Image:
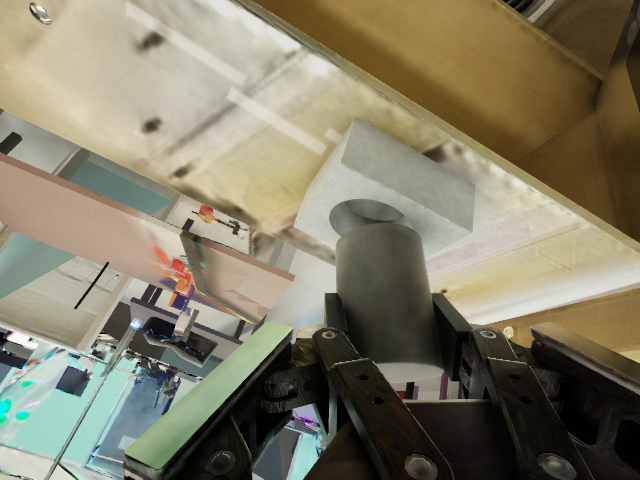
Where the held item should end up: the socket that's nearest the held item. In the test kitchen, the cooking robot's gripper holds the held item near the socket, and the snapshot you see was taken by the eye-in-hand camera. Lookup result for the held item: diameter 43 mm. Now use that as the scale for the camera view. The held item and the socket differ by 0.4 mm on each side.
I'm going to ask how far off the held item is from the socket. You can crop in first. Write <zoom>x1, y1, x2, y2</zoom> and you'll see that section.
<zoom>270, 170, 540, 440</zoom>
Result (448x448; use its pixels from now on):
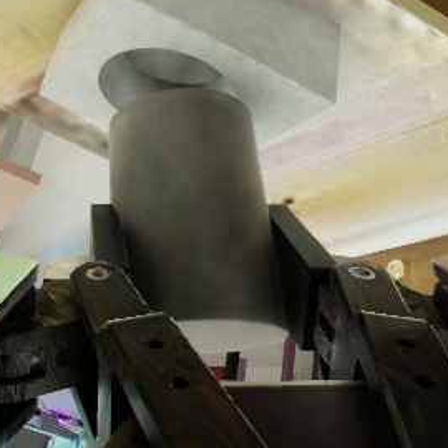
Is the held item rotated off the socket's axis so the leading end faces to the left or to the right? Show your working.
Leading end at x=179, y=126
50 mm back along its center line: x=194, y=293
If it were straight, that would be at x=143, y=285
The difference has a component of 52.3 px to the right
At about 3.93 px/mm, that's 52.3 / 3.93 = 13.3 mm
Its rear end leans asin(13.3 / 50) = 15° that way, so its leading end points to the left
=> left
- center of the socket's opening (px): x=164, y=93
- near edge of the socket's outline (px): x=173, y=50
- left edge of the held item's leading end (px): x=108, y=126
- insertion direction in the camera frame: [0.27, -0.82, 0.51]
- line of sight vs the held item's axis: 60°
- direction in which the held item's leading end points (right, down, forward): [0.01, -0.85, 0.52]
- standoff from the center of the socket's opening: 11.4 mm
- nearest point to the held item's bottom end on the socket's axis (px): x=157, y=123
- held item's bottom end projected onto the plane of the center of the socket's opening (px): x=186, y=96
